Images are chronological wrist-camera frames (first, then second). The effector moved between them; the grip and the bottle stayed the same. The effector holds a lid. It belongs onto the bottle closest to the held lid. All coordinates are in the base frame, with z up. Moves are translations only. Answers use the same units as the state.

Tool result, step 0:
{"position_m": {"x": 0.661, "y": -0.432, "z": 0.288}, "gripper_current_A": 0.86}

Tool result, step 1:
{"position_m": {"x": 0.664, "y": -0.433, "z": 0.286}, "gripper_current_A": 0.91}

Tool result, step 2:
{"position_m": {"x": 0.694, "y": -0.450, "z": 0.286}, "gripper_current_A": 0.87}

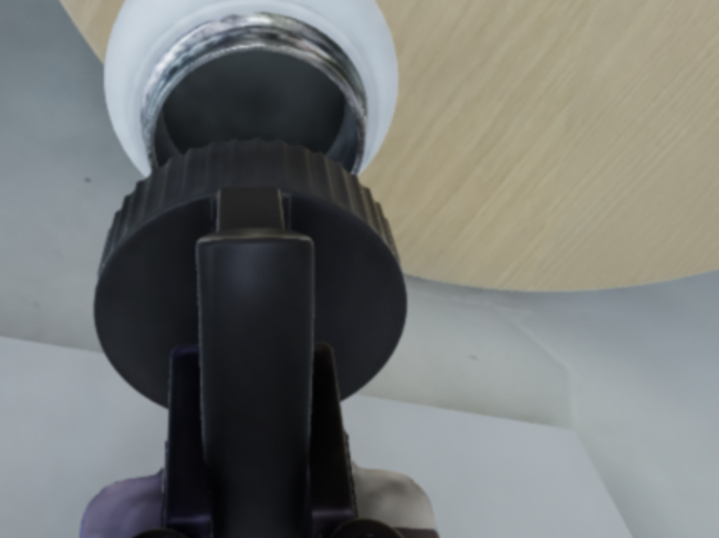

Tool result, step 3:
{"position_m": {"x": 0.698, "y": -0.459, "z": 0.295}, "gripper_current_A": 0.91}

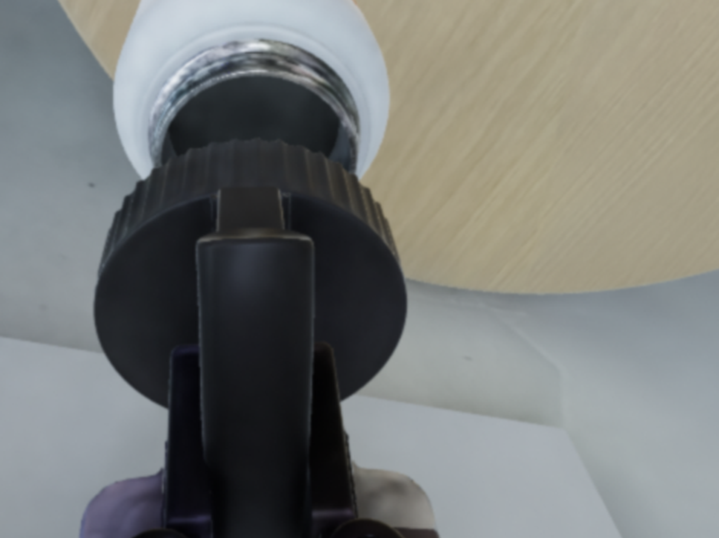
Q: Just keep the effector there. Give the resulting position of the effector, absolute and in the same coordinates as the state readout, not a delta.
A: {"x": 0.698, "y": -0.459, "z": 0.295}

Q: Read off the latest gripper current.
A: 0.91 A
